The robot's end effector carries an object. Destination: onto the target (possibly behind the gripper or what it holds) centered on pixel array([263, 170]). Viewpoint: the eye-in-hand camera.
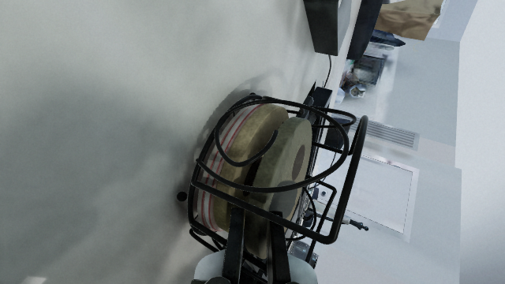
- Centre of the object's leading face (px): [278, 183]
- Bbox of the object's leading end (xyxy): [243, 116, 301, 252]
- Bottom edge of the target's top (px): [237, 234]
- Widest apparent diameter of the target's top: 137 px
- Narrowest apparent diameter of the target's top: 39 px
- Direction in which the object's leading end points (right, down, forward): [-0.88, -0.25, 0.41]
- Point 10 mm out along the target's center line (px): [275, 176]
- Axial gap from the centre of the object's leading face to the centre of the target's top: 13.8 mm
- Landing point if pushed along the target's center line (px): [261, 176]
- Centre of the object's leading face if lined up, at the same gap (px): [280, 178]

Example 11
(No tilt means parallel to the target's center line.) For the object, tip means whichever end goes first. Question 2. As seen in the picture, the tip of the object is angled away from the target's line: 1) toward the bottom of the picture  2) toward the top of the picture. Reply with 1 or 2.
1

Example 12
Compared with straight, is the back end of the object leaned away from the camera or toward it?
Toward the camera

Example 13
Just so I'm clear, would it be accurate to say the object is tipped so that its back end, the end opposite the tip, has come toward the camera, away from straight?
Yes
